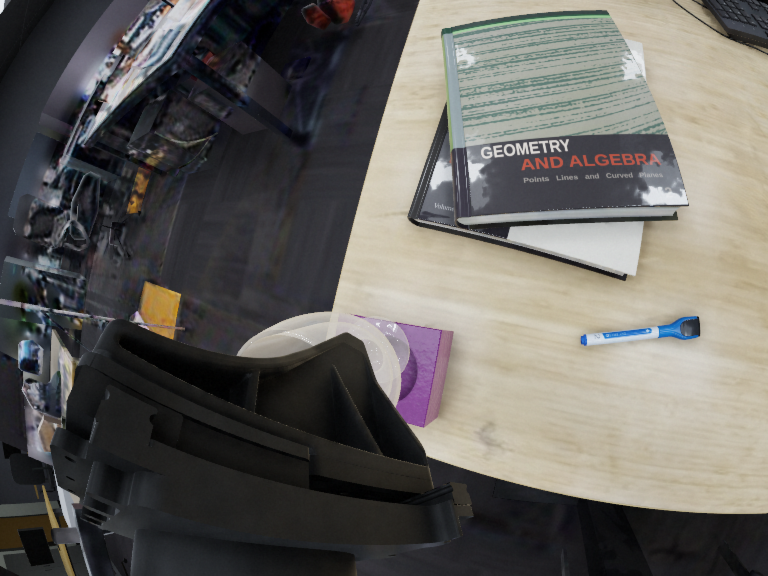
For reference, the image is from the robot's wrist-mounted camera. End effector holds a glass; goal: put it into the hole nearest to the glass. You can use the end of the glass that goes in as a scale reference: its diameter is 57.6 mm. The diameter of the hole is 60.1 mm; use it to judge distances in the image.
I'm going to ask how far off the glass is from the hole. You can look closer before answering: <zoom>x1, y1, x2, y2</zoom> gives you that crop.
<zoom>290, 230, 490, 430</zoom>
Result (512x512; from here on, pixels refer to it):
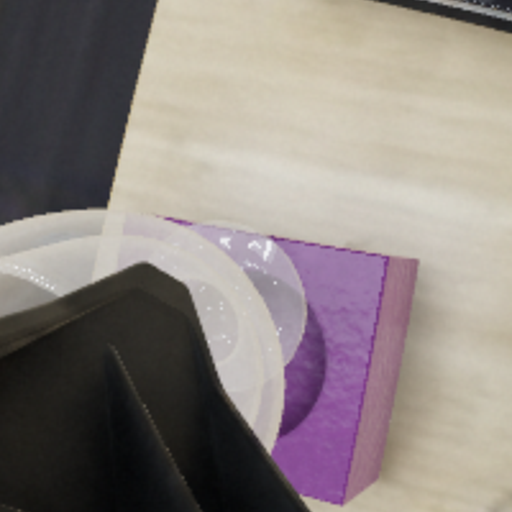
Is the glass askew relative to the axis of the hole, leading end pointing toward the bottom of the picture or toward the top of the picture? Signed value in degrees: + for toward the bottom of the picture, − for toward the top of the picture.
-13
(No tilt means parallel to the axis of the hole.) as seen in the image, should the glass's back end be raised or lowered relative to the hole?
it should be raised.
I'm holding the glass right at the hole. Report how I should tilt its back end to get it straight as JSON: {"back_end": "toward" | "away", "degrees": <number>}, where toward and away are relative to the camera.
{"back_end": "away", "degrees": 6}
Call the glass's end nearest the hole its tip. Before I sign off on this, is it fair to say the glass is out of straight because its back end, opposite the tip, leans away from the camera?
No
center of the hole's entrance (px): (242, 357)
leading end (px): (222, 306)
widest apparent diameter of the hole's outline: 175 px
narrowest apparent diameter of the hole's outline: 159 px
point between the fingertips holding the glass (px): (140, 291)
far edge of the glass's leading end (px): (144, 316)
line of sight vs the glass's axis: 23°
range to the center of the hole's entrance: 29.0 cm
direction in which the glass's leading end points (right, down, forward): [0.30, -0.05, 0.95]
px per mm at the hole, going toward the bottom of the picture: 2.9
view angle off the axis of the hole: 25°
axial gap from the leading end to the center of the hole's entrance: 0.9 cm
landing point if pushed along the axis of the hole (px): (233, 305)
